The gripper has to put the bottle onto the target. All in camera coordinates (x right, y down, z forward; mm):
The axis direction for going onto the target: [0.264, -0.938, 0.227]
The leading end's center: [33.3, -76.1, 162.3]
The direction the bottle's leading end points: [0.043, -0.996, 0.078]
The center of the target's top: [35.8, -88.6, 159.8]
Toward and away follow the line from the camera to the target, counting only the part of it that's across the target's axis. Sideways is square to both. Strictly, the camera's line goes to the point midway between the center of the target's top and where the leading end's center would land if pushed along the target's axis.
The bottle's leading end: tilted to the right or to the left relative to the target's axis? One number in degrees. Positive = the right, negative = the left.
-12
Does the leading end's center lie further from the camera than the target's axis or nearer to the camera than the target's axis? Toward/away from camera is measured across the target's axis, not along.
Further
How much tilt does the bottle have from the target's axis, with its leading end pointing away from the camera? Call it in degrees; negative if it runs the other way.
-10
